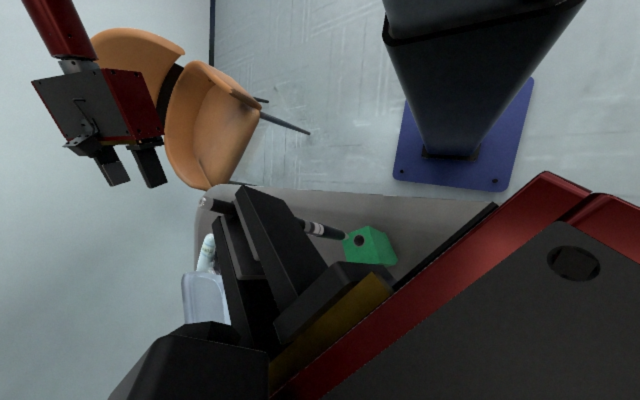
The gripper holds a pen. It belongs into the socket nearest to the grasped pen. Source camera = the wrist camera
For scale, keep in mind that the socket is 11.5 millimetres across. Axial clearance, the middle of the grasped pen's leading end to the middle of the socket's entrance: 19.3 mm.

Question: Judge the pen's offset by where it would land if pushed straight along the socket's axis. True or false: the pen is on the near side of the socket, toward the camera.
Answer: False

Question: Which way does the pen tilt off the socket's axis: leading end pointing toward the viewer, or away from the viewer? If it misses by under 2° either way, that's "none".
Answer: none

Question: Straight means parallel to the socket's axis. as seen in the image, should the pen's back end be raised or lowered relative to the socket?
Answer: it should be raised.
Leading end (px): (348, 237)
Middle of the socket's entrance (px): (359, 240)
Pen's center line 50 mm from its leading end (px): (320, 230)
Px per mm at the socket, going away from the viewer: 0.9
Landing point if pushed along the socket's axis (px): (356, 239)
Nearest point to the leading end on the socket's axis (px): (351, 238)
